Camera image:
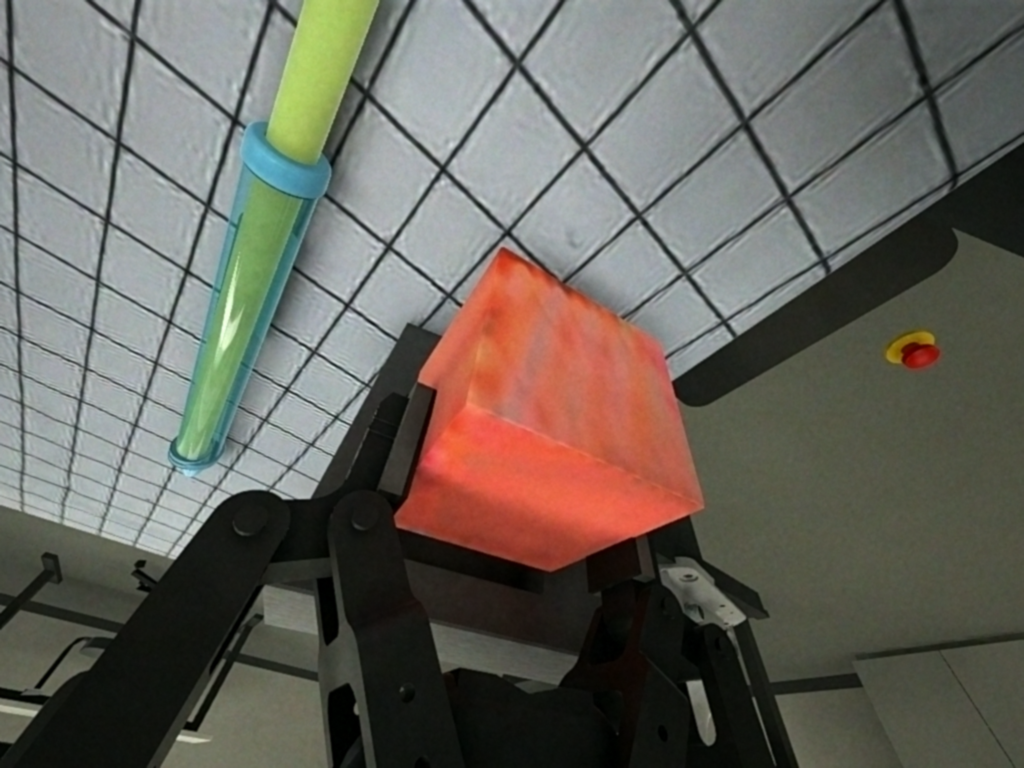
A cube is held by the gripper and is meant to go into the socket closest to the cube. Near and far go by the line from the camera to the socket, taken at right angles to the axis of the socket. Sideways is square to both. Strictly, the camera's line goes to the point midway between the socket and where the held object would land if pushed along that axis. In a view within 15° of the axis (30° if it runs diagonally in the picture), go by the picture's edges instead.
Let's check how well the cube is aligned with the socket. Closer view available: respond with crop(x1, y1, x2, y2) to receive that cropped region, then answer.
crop(260, 270, 680, 690)
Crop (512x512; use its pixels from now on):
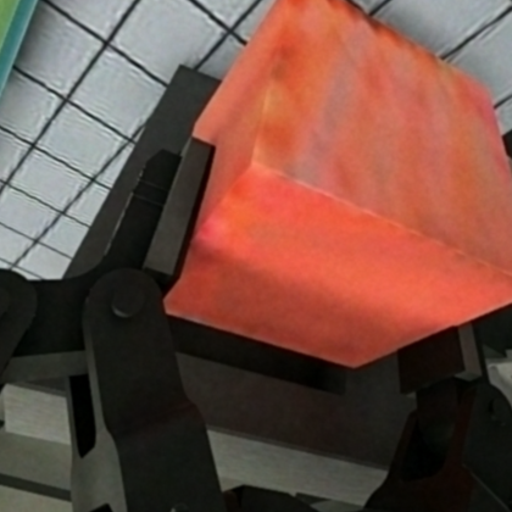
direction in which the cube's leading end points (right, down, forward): [-0.51, 0.58, 0.64]
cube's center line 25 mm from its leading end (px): [306, 200]
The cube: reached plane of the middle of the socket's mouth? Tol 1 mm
no
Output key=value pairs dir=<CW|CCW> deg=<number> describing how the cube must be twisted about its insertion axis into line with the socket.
dir=CW deg=2
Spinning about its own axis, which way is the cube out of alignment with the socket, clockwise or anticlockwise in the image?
It's out anticlockwise.
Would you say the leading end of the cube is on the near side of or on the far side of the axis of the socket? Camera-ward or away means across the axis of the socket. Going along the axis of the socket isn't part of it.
far side
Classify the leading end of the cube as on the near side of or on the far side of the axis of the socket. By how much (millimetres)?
far side, 3.3 mm
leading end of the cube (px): [269, 236]
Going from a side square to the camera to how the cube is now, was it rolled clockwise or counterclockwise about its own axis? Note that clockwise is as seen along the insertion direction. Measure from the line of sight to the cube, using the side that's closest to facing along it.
counterclockwise
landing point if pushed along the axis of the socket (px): [258, 252]
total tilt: 8°
